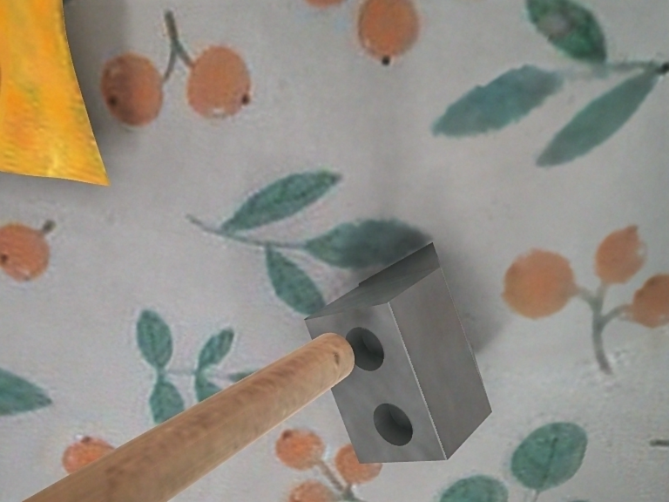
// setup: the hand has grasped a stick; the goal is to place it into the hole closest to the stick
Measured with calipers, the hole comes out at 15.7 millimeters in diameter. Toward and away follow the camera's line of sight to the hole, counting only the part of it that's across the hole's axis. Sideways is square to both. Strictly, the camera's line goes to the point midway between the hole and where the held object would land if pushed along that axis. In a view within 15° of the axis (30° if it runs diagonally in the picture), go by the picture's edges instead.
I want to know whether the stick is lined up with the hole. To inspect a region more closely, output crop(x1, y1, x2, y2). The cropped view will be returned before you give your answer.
crop(190, 280, 410, 500)
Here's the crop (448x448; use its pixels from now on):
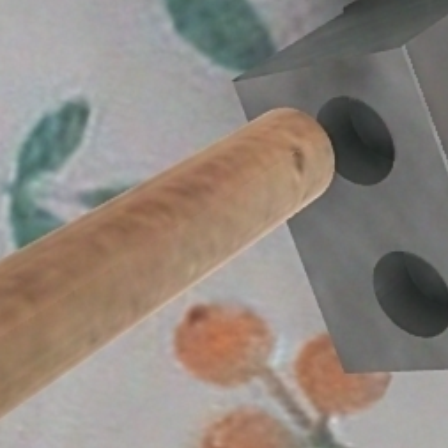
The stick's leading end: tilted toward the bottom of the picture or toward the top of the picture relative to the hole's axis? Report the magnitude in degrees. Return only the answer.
down, 1°
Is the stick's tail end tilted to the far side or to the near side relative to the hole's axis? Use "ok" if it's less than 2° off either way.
near side
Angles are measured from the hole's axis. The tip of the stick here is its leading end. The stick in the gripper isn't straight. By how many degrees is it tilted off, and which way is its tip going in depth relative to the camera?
13°, tip away from the camera
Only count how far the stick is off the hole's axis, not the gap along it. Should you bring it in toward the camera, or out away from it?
Out away from it
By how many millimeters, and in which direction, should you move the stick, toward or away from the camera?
4 mm away from the camera
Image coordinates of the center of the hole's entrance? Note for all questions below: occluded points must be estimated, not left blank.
(354,141)
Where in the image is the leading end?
(293,153)
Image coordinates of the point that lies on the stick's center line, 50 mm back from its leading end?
(116,267)
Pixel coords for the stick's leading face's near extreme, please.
(327,129)
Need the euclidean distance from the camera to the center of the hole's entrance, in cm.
26.4 cm
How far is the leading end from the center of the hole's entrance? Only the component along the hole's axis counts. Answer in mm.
18 mm
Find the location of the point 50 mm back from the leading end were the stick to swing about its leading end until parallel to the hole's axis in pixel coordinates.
(70,309)
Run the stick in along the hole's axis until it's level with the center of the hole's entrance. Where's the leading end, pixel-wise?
(356,109)
